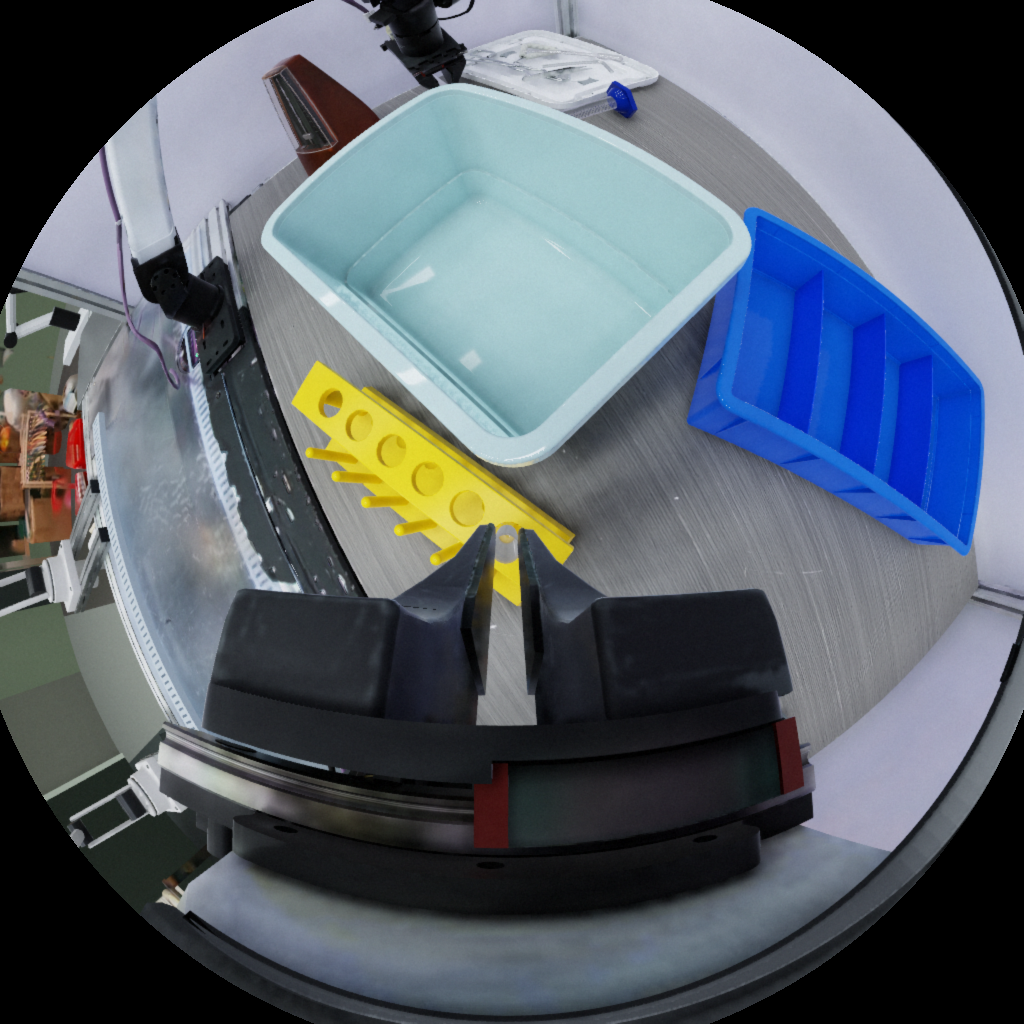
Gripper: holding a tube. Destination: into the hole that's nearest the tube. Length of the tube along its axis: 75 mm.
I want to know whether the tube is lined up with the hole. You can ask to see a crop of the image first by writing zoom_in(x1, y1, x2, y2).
zoom_in(450, 490, 550, 590)
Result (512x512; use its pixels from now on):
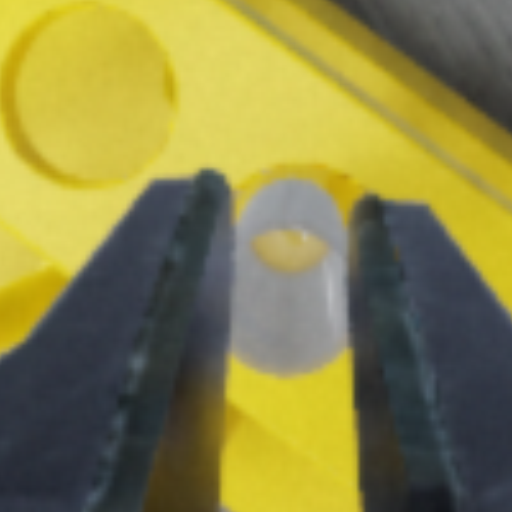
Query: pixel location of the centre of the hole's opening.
(300, 257)
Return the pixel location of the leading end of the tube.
(291, 225)
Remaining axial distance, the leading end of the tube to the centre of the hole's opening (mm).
Unclear when looking along the axis: about 0 to 18 mm. A side view would help.
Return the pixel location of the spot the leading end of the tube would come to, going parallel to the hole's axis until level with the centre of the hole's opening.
(298, 221)
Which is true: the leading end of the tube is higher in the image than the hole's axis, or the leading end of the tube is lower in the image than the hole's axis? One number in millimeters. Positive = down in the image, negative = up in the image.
-4
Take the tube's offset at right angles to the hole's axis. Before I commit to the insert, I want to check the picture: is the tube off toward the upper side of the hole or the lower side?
It's off toward the upper side in the picture.
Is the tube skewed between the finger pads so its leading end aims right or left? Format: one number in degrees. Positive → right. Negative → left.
-0.1
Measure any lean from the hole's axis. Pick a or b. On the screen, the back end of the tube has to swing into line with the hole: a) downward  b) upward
a
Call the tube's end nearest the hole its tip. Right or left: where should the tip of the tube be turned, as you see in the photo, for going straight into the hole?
right
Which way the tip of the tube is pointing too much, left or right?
It points too much to the left.
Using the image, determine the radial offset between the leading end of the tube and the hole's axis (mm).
4 mm
